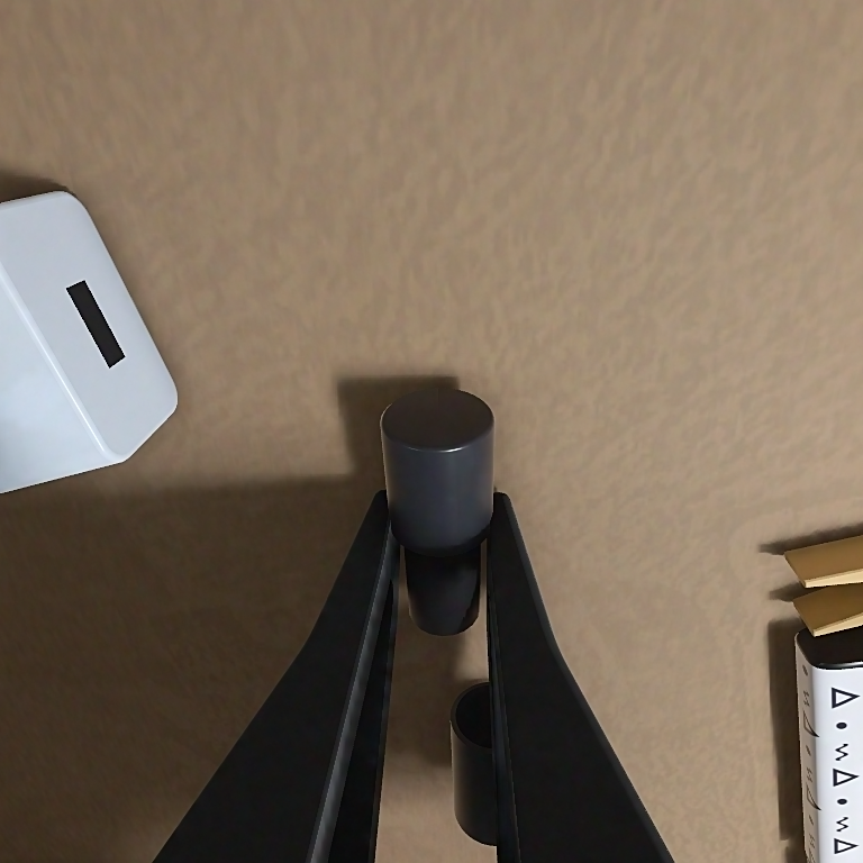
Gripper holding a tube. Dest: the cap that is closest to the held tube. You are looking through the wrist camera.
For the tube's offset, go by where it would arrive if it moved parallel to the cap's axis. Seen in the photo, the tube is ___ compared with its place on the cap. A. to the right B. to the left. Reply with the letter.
B
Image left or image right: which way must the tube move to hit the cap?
Image right
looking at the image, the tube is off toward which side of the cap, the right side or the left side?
the left side
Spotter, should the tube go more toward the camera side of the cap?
Yes
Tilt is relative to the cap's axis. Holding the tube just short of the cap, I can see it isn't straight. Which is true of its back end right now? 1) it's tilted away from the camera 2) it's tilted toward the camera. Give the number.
2
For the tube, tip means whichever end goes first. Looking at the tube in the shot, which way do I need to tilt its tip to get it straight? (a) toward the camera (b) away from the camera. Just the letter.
a
